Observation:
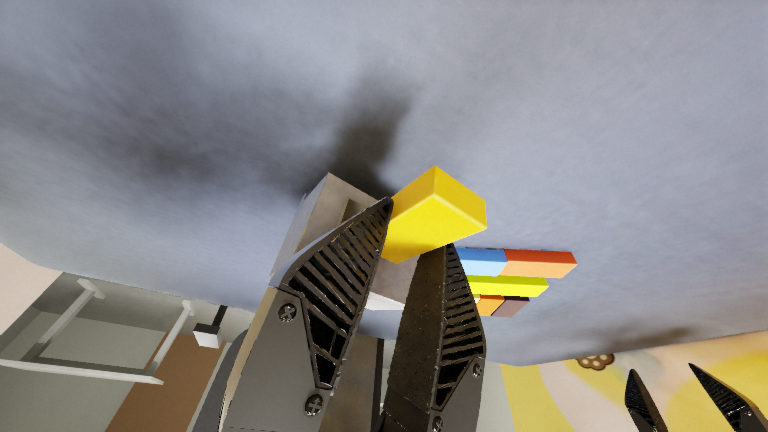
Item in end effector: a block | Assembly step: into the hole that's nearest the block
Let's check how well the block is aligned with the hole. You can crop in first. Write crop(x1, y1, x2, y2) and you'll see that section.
crop(260, 150, 500, 390)
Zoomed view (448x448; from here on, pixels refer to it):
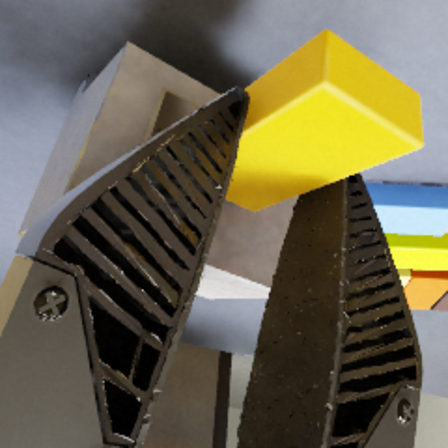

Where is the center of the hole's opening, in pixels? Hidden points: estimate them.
(202, 137)

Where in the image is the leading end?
(219, 173)

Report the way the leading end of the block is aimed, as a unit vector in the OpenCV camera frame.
[-0.56, 0.38, 0.74]

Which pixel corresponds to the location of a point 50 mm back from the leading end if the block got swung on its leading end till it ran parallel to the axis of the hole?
(353, 120)

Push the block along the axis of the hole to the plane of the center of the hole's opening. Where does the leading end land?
(197, 182)

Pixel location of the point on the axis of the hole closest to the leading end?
(223, 126)

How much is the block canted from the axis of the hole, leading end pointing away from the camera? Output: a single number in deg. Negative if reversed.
-1.6

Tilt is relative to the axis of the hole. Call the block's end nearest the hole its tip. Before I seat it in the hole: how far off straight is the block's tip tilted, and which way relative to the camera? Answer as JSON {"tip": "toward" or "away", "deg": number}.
{"tip": "toward", "deg": 1.6}

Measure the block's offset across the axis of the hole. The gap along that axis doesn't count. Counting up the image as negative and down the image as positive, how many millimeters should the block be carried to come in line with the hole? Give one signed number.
-12.4 mm

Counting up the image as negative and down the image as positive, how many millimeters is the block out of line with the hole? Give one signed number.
+12.4 mm

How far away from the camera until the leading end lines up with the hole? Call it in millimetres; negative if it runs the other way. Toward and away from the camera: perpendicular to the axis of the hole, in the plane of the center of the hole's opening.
9.0

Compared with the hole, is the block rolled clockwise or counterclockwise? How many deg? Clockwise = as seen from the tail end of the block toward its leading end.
Clockwise, 0.1 deg

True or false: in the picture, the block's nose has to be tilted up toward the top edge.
True

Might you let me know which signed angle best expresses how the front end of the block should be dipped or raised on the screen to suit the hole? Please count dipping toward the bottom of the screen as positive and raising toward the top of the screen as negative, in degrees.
-3.8°
